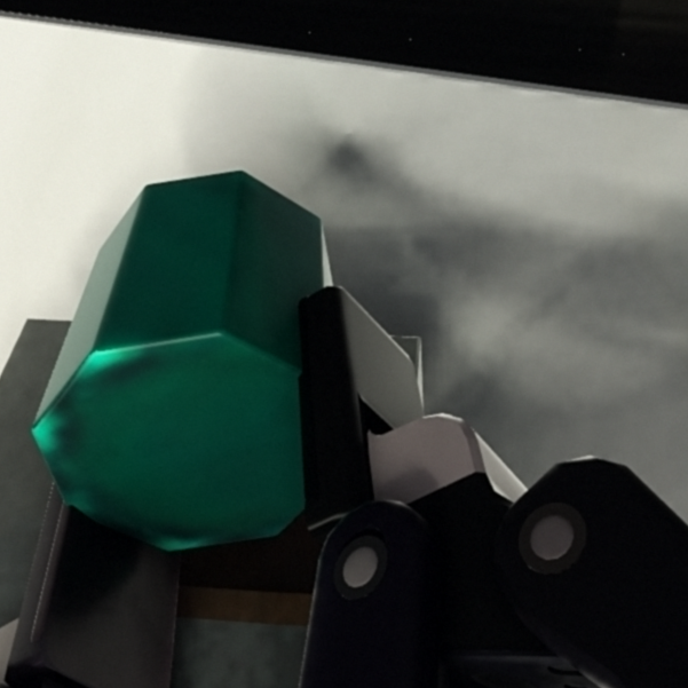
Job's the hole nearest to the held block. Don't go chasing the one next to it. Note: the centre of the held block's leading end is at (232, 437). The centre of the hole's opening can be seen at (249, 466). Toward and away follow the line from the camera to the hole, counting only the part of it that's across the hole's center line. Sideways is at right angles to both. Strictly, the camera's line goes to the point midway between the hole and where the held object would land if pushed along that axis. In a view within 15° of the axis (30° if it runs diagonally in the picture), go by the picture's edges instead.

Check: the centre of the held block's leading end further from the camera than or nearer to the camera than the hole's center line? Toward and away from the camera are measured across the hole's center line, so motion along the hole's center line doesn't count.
Nearer
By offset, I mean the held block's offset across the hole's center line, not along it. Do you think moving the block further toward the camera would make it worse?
Yes
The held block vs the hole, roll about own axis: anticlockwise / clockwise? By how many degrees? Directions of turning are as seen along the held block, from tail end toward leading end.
11° anticlockwise
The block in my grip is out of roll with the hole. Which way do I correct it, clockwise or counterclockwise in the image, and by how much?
Clockwise, by 11°.
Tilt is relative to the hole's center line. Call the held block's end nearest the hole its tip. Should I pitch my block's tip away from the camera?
Yes.
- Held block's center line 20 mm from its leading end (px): (204, 345)
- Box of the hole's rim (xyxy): [105, 359, 374, 601]
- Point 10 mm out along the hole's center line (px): (239, 437)
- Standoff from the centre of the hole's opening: 14 mm
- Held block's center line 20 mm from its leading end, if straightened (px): (207, 367)
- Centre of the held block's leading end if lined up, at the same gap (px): (235, 426)
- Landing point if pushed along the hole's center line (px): (247, 477)
